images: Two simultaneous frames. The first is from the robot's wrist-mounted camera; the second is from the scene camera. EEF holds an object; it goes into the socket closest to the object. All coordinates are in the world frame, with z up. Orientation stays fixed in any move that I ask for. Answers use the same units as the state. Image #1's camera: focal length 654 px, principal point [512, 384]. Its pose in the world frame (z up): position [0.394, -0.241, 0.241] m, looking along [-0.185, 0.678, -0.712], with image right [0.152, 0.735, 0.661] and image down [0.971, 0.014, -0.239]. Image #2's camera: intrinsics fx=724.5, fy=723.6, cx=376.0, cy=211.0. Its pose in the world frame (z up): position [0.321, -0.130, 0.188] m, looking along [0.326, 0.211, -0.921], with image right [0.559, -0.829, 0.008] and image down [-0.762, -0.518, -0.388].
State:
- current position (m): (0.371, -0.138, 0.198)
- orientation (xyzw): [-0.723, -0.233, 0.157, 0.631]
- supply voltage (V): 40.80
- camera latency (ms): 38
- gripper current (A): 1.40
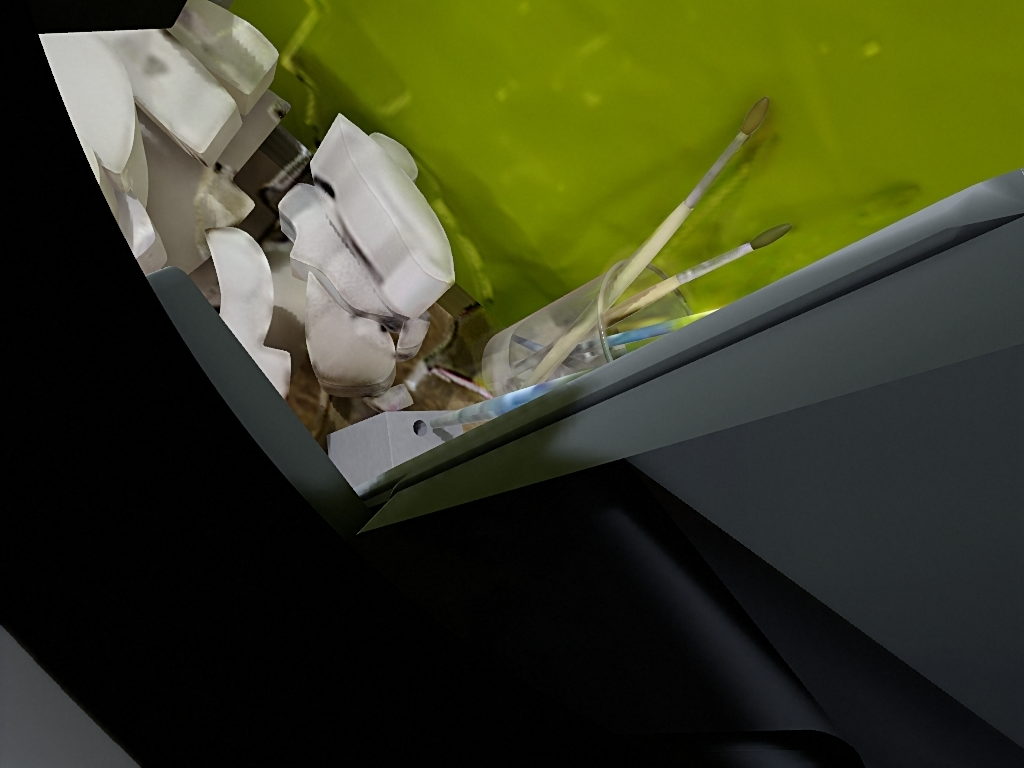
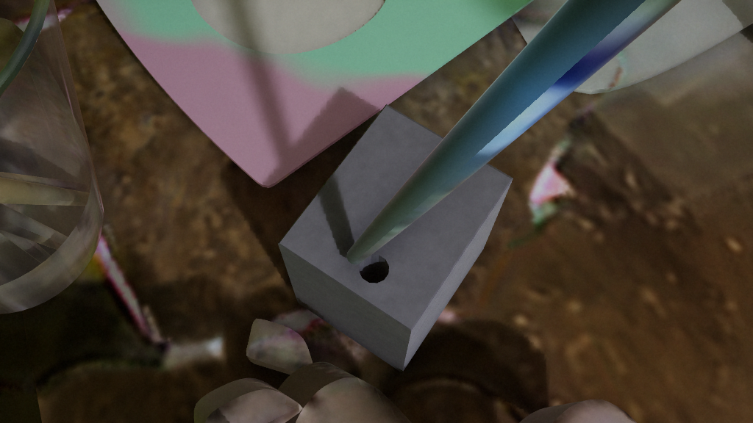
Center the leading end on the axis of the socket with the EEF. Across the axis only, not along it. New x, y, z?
(0.372, -0.142, 0.198)
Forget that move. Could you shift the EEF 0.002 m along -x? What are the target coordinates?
(0.369, -0.138, 0.198)
